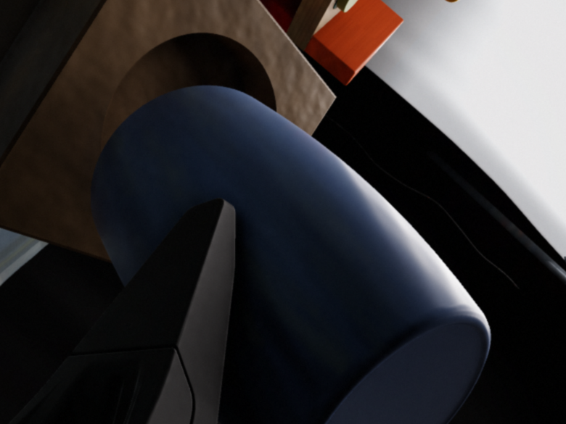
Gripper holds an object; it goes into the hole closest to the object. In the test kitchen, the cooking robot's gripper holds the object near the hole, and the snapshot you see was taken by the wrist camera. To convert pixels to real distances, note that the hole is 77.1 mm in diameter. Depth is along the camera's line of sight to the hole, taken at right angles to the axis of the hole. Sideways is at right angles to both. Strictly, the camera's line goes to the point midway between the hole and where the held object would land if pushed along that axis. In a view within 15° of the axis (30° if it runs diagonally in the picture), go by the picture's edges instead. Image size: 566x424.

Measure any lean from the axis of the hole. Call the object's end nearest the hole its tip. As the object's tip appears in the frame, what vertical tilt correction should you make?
Tip tilted down
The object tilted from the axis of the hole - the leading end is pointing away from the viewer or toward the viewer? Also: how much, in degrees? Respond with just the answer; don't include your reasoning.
Away, 8°
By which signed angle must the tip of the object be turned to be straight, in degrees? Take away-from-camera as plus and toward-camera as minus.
-8°
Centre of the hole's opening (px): (200, 139)
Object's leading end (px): (200, 189)
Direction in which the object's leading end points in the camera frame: [-0.51, -0.47, 0.72]
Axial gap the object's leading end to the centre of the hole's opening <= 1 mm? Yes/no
No
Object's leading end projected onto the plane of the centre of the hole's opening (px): (179, 174)
